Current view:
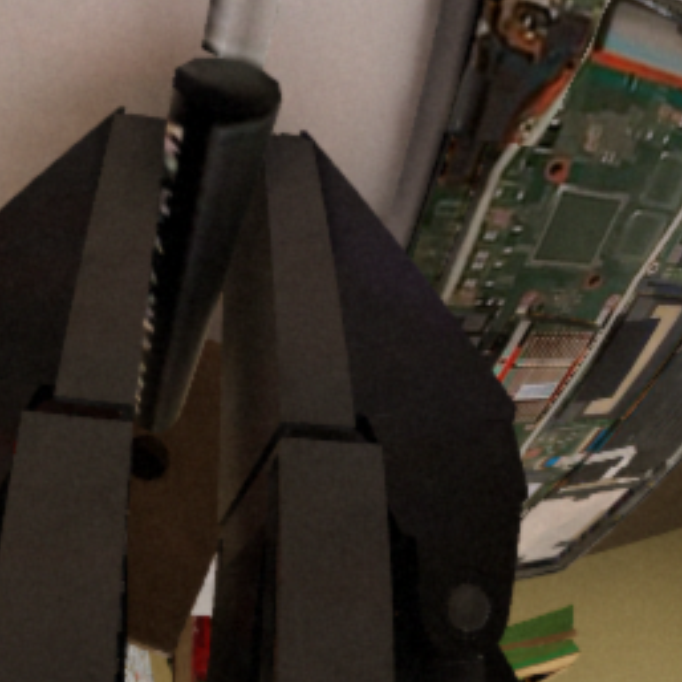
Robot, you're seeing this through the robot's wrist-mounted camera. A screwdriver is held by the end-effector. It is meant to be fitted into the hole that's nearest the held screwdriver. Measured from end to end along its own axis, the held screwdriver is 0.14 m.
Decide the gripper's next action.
It's lined up and straight, so push it straight in.
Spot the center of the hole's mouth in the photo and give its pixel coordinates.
[146, 457]
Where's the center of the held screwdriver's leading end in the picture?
[154, 406]
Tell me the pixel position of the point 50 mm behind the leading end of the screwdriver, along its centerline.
[194, 221]
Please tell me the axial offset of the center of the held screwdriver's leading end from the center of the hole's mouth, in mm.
29 mm
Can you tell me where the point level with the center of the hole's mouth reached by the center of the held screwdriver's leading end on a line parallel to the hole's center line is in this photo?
[145, 458]
